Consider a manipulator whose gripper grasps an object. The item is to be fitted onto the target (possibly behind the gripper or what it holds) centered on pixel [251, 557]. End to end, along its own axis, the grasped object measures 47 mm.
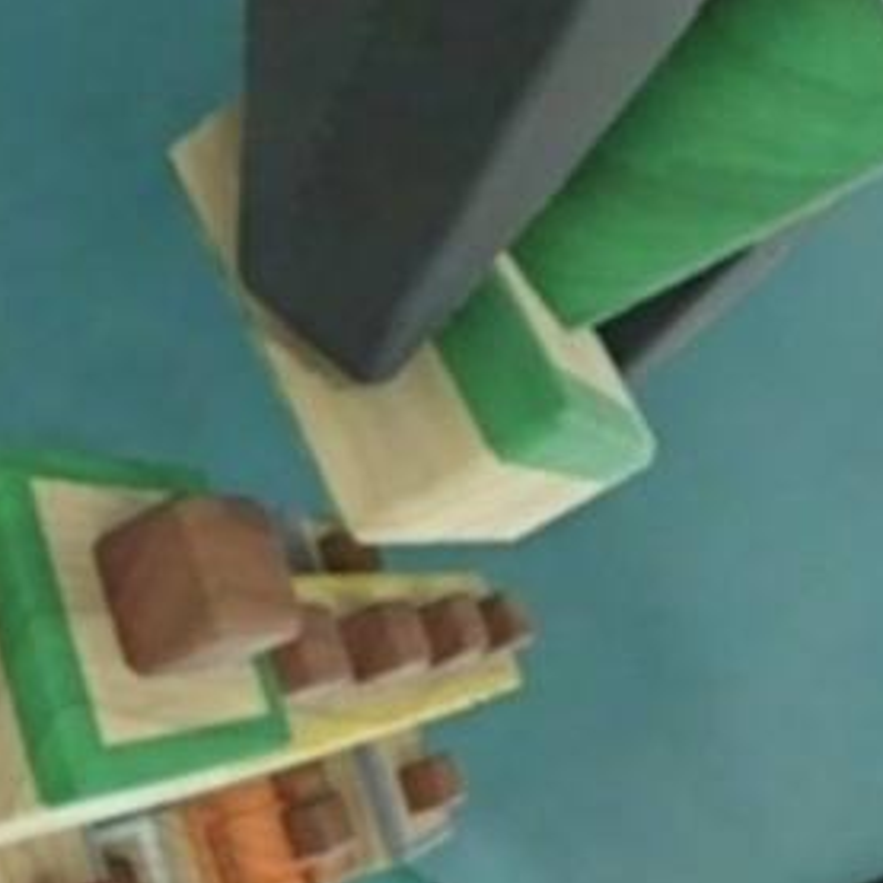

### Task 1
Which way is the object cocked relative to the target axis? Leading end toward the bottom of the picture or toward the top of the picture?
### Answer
Down
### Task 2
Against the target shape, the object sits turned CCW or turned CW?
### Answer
CCW
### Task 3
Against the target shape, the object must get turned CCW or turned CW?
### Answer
CW
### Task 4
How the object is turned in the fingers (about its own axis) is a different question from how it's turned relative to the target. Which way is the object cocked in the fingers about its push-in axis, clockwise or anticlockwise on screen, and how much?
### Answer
anticlockwise, 2°
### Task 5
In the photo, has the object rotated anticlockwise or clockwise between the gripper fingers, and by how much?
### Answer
It has rotated 2° anticlockwise between the fingers.
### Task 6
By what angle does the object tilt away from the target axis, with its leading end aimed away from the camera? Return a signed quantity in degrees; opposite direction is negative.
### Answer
-1
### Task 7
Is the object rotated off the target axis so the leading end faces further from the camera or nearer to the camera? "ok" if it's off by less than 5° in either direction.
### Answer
ok
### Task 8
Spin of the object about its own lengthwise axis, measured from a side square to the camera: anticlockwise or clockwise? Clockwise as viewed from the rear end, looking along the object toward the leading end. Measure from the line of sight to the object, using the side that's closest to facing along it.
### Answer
Clockwise
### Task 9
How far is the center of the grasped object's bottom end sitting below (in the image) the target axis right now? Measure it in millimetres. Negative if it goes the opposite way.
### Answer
-9.7
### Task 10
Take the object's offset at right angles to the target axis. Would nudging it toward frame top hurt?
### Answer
Yes
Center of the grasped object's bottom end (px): (352, 364)
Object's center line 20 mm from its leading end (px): (567, 221)
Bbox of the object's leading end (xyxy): [154, 151, 506, 550]
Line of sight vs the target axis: 59°
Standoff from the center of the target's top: 16.1 mm
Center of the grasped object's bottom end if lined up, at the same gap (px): (411, 476)
